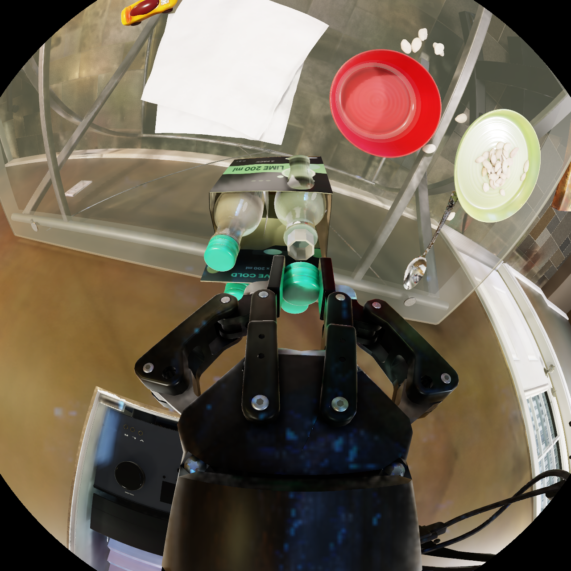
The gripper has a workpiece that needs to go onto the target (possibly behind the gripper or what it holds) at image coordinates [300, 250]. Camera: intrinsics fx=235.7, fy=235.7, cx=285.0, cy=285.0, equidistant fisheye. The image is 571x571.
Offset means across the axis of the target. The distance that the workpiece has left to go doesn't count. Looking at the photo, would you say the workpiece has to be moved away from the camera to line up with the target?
No
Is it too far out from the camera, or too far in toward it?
Too far out from the camera, 4 mm.
